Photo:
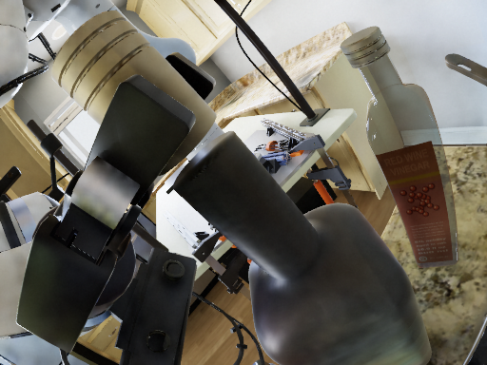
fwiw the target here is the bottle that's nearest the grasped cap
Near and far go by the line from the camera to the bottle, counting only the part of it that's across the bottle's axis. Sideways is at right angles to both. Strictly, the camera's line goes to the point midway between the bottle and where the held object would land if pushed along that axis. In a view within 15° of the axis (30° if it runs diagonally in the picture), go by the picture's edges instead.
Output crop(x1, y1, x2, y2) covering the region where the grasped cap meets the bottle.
crop(0, 0, 280, 280)
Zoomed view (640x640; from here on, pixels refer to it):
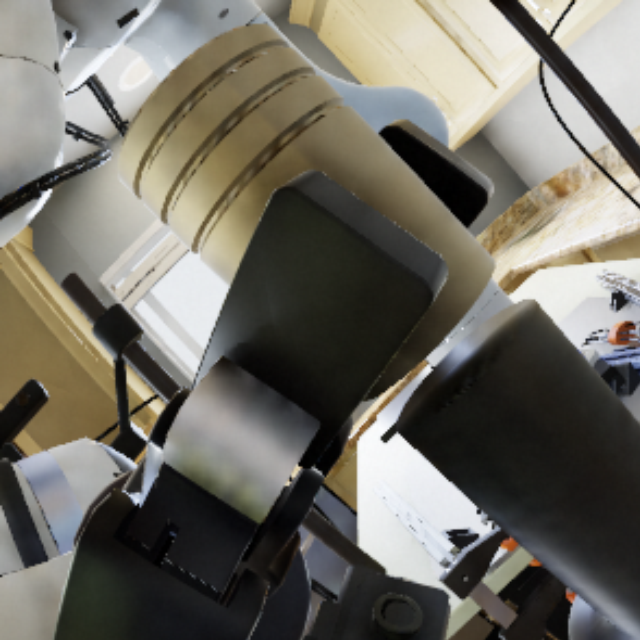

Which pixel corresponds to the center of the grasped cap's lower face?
(424,327)

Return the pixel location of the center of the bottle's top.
(463,363)

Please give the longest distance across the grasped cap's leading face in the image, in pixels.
195 px

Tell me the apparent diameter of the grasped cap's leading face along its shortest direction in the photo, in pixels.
41 px

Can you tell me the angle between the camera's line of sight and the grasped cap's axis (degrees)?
78 degrees

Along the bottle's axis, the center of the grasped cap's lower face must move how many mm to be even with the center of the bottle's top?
7.5 mm

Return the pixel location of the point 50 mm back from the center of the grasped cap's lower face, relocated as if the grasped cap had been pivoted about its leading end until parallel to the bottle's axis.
(214,100)

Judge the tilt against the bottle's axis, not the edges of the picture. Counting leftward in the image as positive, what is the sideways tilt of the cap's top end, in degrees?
3°

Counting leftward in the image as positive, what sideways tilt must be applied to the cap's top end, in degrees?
-3°

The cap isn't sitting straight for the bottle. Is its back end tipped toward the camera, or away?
Toward

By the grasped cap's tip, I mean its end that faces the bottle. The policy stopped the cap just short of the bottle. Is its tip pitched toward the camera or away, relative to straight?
Its tip is pitched away from the camera.

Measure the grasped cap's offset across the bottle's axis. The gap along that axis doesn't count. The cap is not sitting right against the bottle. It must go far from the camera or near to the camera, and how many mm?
Near to the camera, by 3.7 mm.

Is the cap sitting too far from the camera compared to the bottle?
Yes
